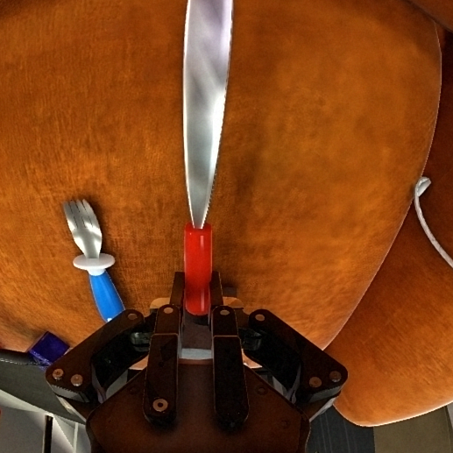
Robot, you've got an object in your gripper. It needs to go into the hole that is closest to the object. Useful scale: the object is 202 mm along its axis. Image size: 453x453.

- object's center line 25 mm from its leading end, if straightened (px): (197, 293)

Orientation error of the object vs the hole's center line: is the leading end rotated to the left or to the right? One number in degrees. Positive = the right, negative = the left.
-1

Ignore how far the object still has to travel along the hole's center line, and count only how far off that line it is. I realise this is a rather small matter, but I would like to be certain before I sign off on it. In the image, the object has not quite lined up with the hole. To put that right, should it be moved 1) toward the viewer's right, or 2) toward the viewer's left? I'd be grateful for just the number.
1
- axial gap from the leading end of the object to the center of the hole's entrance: 2.3 mm
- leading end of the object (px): (198, 312)

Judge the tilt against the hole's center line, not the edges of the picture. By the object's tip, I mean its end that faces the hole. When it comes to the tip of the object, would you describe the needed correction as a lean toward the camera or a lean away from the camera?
Away

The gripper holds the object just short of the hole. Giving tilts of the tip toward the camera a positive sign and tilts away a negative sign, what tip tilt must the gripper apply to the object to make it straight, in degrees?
-2°
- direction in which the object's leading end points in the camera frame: [-0.04, 0.72, 0.69]
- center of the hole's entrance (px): (204, 318)
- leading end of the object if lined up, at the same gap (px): (204, 317)
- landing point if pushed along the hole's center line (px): (198, 313)

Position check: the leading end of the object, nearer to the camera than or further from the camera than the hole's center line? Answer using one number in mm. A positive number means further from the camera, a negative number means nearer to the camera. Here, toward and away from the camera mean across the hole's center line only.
4.4

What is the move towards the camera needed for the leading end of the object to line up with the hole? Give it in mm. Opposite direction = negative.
4.4
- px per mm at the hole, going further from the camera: 1.2
